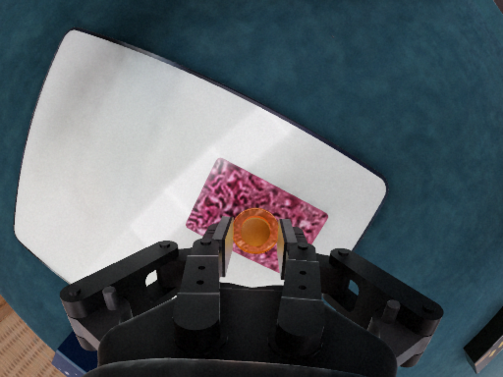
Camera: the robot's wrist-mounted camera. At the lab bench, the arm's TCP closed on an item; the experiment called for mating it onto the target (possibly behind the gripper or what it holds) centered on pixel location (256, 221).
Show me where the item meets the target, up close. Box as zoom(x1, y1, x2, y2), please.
zoom(130, 70, 380, 320)
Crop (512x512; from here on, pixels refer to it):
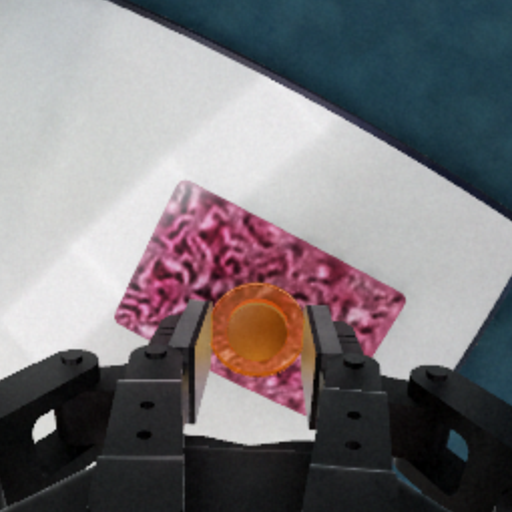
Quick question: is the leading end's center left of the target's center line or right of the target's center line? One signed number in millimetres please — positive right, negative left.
-0.4
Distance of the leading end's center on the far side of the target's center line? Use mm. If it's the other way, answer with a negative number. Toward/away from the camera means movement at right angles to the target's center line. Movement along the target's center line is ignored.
-0.4
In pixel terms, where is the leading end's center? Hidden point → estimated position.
(257, 327)
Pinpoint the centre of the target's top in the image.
(259, 310)
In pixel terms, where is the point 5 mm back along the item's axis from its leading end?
(257, 333)
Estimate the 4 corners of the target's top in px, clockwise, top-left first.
(180, 175), (410, 297), (327, 426), (110, 320)
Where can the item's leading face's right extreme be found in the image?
(305, 329)
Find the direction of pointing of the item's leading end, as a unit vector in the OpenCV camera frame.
[0.03, -0.17, 0.98]
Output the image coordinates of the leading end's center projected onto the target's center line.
(258, 328)
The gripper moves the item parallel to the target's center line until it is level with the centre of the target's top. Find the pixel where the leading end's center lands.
(258, 309)
